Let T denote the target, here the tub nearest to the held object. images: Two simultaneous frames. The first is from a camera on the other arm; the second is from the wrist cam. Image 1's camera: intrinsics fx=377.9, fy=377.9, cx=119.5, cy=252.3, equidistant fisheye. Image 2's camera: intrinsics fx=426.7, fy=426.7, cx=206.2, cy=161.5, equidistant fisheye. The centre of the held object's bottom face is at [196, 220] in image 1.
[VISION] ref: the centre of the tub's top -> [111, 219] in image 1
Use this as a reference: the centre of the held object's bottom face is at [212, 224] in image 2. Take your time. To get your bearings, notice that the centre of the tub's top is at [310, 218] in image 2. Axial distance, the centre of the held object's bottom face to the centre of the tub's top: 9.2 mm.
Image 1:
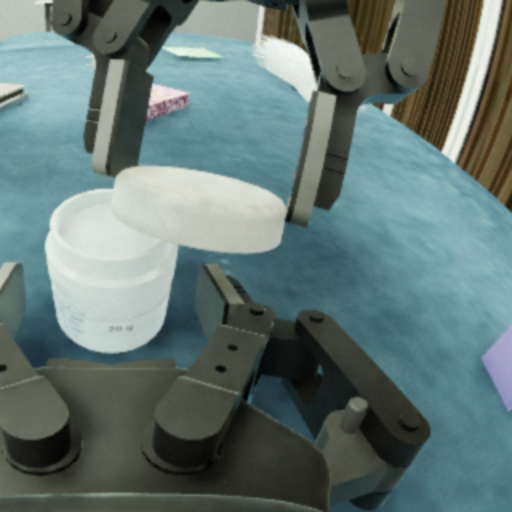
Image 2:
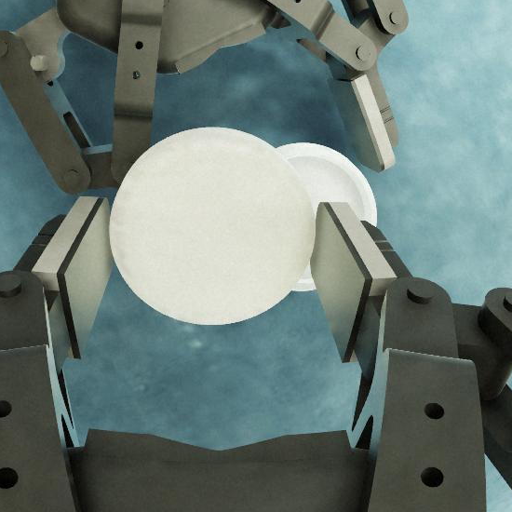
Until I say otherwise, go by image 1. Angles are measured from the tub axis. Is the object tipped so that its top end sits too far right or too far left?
right
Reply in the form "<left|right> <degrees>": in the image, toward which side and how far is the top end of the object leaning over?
right 3.7
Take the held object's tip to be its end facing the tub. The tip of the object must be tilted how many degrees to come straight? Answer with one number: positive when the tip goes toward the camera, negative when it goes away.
-18.4°
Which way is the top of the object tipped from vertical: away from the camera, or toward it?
away
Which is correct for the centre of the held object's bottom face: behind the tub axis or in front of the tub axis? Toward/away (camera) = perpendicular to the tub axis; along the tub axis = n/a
in front
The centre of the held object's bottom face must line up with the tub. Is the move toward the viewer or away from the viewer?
away
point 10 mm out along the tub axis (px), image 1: [112, 195]
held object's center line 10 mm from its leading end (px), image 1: [202, 190]
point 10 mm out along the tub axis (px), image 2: [317, 220]
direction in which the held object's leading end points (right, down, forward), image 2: [-0.01, -0.24, 0.97]
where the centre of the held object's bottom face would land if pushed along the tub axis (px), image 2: [212, 222]
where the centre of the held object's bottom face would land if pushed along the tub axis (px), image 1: [192, 242]
